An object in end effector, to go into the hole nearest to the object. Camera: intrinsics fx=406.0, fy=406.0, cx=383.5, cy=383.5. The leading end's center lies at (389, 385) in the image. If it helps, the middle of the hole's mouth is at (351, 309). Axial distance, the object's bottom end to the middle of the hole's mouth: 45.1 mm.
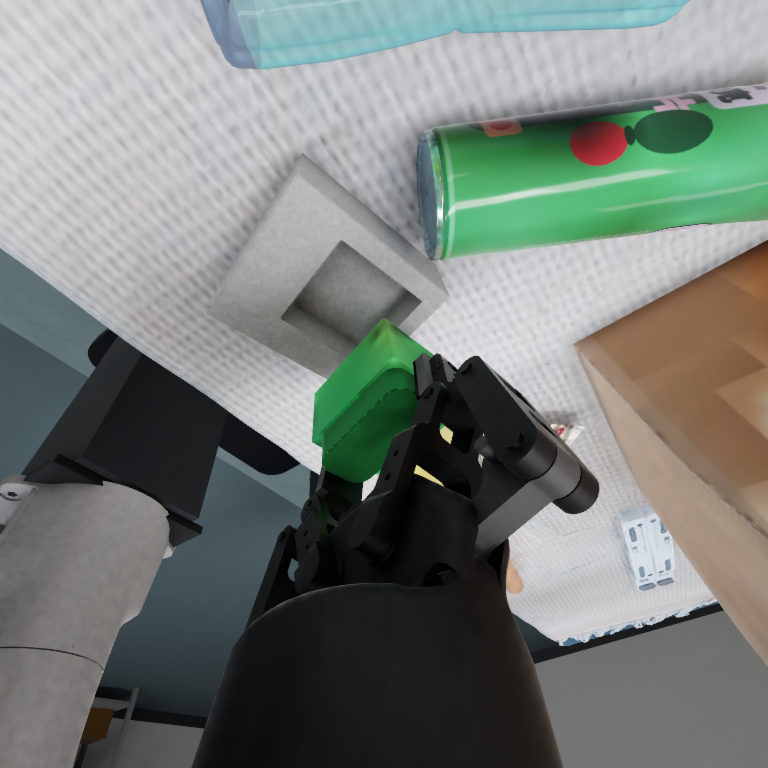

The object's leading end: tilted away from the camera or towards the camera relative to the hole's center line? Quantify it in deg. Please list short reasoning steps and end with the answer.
Leading end at (389, 385)
30 mm back along its center line: (395, 418)
If it were straight, that would be at (395, 422)
The difference has a component of 4.2 px towards the camera
At about 1.32 px/mm, that's 4.2 / 1.32 = 3.2 mm
Its back end leans asin(3.2 / 30) = 6° that way, so its leading end points away from the camera
Answer: Away, 6°
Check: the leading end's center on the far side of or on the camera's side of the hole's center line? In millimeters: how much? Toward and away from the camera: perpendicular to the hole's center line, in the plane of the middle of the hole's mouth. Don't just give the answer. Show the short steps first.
Leading end at (389, 385), hole at (351, 309)
Gap along the axis ≈ 45.1 mm
Pushed straight in, it lands at (381, 341)
Its miss has a component of 34.7 px away from the camera
Scale that way ≈ 1.32 px/mm
Offset = 34.7 / 1.32 = 26.3 mm
Answer: Far side, 26.3 mm
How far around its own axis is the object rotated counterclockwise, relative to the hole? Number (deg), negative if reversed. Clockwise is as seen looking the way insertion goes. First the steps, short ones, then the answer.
Across its leading end, its midline runs from (355, 419) to (425, 348)
Matched to the hole, that would run from (356, 419) to (425, 348)
So it's rolled about 1° clockwise
Answer: -1
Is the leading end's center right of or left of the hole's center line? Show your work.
Leading end at (389, 385), hole at (351, 309)
Gap along the axis ≈ 45.1 mm
Pushed straight in, it lands at (381, 341)
Its miss has a component of 26.2 px right
Scale that way ≈ 1.55 px/mm
Offset = 26.2 / 1.55 = 16.9 mm
Answer: Right
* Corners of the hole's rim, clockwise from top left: (340, 239), (422, 301), (359, 365), (279, 318)
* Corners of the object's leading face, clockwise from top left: (383, 317), (463, 376), (393, 440), (313, 394)
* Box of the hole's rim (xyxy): [279, 239, 422, 365]
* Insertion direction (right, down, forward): [-0.10, -0.65, 0.75]
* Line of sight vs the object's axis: 36°
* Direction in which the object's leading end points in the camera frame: [-0.11, -0.57, 0.82]
